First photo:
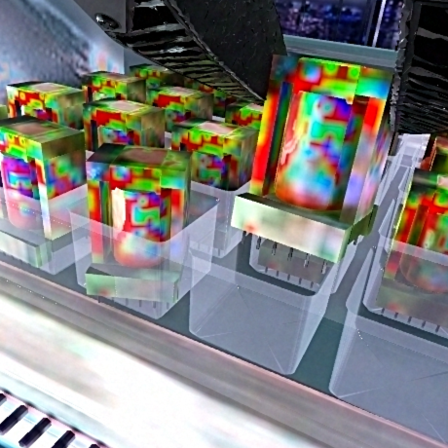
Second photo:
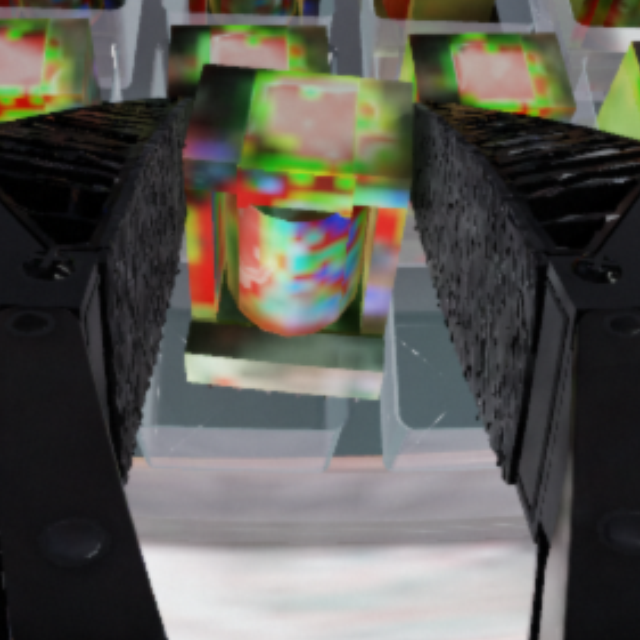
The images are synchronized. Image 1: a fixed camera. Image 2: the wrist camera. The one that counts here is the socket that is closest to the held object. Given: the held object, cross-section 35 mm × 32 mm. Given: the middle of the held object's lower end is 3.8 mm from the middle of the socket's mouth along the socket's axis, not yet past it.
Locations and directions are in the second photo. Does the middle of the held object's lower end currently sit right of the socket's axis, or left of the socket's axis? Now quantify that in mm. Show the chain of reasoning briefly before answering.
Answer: Leading end at [290, 322], socket at [238, 326]
Gap along the axis ≈ 3.8 mm
Pushed straight in, it lands at [289, 331]
Its miss has a component of 51.5 px right
Scale that way ≈ 5.44 px/mm
Offset = 51.5 / 5.44 = 9.5 mm
Final answer: Right, 9.5 mm

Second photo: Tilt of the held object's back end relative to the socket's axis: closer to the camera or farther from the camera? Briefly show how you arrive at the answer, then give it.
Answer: If it were straight, the held object would be seen about 25° from end-on
It's seen about 34° from end-on
Its back end leans 34 - 25 = 9° farther from the camera, so its leading end points closer to the camera
Final answer: Farther

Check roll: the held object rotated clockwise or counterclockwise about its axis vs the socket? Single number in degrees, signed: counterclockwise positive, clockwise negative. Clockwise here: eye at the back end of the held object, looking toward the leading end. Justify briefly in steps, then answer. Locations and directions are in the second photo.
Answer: Across its leading end, its midline runs from [219, 315] to [361, 328]
Matched to the socket, that would run from [218, 321] to [361, 323]
So it's rolled about 6° clockwise
Final answer: -6

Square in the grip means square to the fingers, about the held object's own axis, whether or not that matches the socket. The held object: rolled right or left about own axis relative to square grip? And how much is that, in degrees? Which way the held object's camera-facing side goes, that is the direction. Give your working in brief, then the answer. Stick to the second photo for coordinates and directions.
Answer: Across its leading end, its midline runs from [219, 315] to [361, 328]
Square in the fingers, that would run from [218, 321] to [361, 322]
So it's rolled about 6° left
Final answer: Left, 6°
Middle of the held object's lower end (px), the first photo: [301, 244]
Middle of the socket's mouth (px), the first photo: [272, 244]
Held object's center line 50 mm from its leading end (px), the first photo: [339, 73]
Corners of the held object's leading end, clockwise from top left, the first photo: [240, 243], [284, 221], [356, 244], [323, 274]
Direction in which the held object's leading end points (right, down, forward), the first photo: [-0.16, 0.93, 0.34]
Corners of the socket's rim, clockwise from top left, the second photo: [137, 228], [344, 234], [351, 430], [121, 424]
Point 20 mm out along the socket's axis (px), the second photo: [238, 276]
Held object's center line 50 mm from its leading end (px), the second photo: [301, 128]
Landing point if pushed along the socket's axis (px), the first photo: [299, 254]

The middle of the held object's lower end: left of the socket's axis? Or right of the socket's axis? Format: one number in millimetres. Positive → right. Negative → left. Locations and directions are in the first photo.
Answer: 8.9
